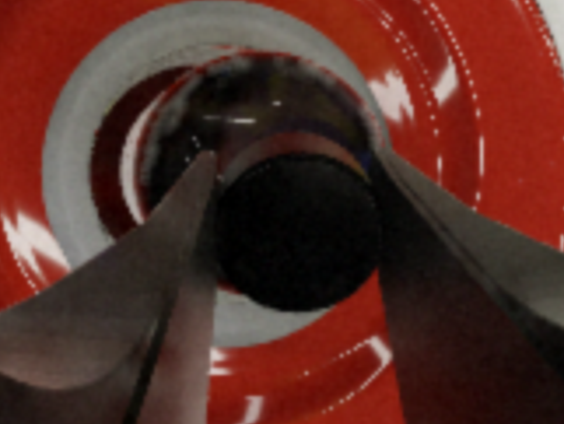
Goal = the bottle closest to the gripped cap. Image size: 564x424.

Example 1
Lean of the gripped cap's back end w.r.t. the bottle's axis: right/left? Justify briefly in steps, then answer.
Leading end at [293, 205]
20 mm back along its center line: [301, 234]
If it were straight, that would be at [324, 209]
The difference has a component of 22.8 px left
At about 6.47 px/mm, that's 22.8 / 6.47 = 3.5 mm
Its back end leans asin(3.5 / 20) = 10° that way, so its leading end points right
Answer: left
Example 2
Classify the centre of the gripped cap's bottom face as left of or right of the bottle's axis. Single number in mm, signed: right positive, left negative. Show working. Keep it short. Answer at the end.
Leading end at [293, 205], bottle at [304, 175]
Gap along the axis ≈ 8.0 mm
Pushed straight on, it lands at [283, 203]
Its miss has a component of 20.7 px left
Scale that way ≈ 5.31 px/mm
Offset = 20.7 / 5.31 = 3.9 mm
Answer: -3.9
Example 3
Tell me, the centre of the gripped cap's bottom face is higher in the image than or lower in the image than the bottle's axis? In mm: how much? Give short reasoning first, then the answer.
Leading end at [293, 205], bottle at [304, 175]
Gap along the axis ≈ 8.0 mm
Pushed straight on, it lands at [283, 203]
Its miss has a component of 28.3 px down in the image
Scale that way ≈ 5.3 px/mm
Offset = 28.3 / 5.3 = 5.3 mm
Answer: lower, 5.3 mm
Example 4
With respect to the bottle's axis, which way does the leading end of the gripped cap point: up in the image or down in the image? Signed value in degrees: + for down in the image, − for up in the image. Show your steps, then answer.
Leading end at [293, 205]
20 mm back along its center line: [301, 234]
If it were straight, that would be at [324, 209]
The difference has a component of 24.2 px down in the image
At about 6.45 px/mm, that's 24.2 / 6.45 = 3.8 mm
Its back end leans asin(3.8 / 20) = 11° that way, so its leading end points up in the image
Answer: -11
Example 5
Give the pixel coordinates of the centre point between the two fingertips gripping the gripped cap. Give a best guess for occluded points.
[287, 166]
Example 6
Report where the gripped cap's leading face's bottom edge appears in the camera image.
[293, 277]
